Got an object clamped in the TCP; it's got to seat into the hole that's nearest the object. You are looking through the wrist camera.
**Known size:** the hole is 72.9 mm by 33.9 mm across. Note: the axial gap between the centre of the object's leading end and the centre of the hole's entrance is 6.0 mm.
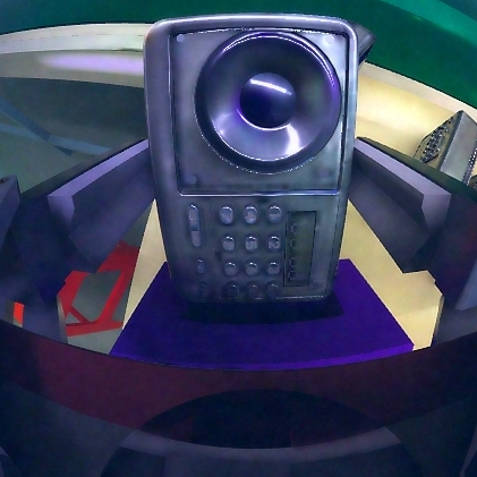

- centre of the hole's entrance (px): (260, 301)
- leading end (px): (253, 285)
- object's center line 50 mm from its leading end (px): (251, 184)
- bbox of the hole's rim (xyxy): [174, 279, 347, 322]
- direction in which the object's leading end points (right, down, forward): [0.00, 0.93, 0.36]
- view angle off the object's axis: 49°
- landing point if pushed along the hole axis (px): (253, 295)
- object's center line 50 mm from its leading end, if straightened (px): (252, 179)

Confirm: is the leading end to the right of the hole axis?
no

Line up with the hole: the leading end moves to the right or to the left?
right

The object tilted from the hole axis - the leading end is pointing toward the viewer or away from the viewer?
away

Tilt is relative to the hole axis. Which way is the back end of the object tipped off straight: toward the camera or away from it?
The back end is tipped toward the camera.

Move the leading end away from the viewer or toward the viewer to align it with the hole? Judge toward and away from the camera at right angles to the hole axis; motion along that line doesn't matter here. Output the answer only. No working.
toward

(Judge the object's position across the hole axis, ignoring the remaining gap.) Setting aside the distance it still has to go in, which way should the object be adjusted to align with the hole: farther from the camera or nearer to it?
Nearer

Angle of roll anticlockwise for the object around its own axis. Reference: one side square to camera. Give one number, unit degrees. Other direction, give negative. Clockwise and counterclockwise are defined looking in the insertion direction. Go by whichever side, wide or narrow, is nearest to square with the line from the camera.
-1
